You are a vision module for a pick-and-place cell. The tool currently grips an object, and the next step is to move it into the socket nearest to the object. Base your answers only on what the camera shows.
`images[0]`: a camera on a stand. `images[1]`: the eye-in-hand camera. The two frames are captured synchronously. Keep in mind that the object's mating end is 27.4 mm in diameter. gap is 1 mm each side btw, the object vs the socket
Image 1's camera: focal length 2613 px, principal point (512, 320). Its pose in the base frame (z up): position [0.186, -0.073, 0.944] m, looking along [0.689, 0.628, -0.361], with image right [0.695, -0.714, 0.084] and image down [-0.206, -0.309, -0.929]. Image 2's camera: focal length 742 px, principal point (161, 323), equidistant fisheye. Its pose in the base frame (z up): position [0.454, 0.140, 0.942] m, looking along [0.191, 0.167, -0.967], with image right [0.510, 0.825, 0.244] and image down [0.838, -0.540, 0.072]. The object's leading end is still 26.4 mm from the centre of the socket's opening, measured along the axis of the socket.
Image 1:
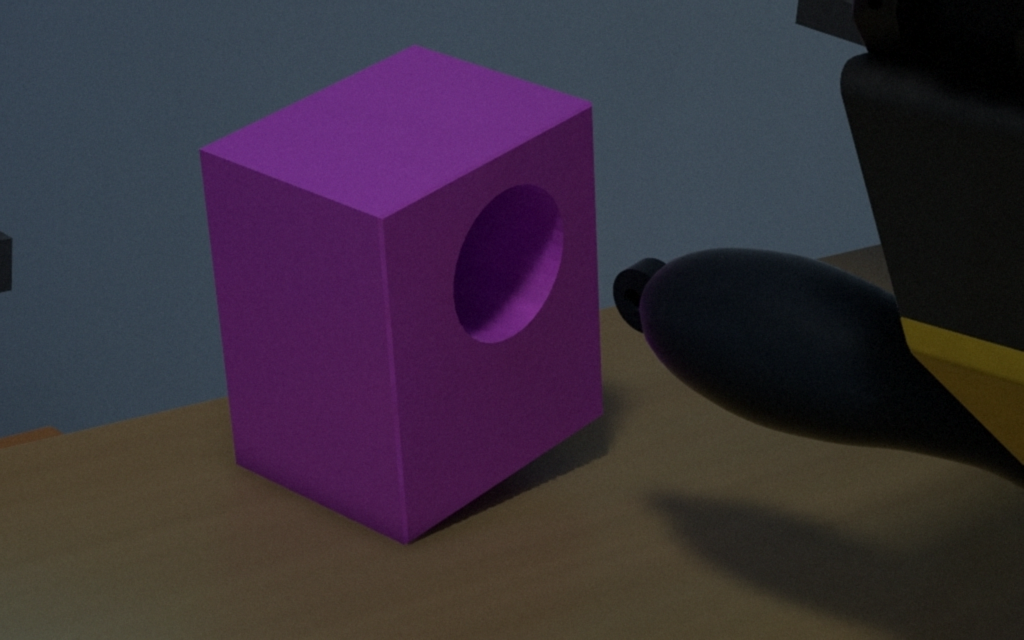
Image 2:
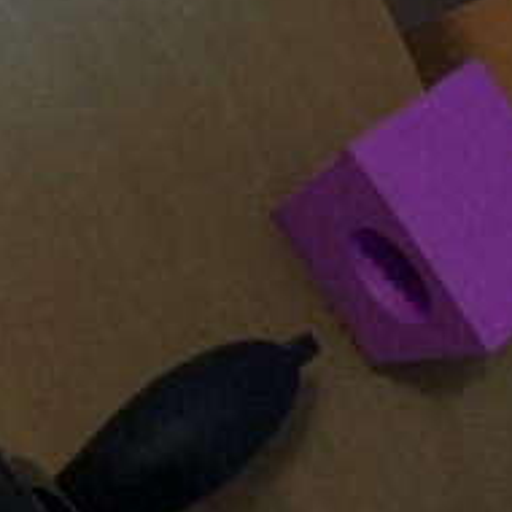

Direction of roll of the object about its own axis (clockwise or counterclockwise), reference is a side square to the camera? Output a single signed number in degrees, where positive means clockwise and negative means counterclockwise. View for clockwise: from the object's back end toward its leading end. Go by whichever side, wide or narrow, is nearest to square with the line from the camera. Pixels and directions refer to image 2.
8
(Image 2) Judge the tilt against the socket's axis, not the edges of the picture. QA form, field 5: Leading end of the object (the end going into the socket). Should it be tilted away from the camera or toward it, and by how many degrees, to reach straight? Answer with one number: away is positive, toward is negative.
-3°
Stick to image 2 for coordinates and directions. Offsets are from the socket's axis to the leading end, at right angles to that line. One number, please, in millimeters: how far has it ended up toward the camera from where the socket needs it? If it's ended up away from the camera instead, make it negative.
+4.4 mm
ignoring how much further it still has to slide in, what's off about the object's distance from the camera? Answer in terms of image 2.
it's too close
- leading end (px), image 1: (622, 287)
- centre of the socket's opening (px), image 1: (509, 263)
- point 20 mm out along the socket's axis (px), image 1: (596, 297)
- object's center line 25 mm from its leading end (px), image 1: (738, 326)
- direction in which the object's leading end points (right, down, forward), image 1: [-0.74, -0.26, 0.62]
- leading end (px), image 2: (313, 338)
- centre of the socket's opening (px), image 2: (388, 278)
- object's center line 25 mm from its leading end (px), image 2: (227, 404)
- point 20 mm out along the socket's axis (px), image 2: (328, 326)
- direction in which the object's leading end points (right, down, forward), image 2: [0.80, -0.57, 0.20]
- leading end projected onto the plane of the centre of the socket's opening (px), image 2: (395, 273)
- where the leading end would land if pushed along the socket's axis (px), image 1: (506, 243)
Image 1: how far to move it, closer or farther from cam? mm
farther, 3.1 mm
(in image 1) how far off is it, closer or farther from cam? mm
closer, 3.1 mm
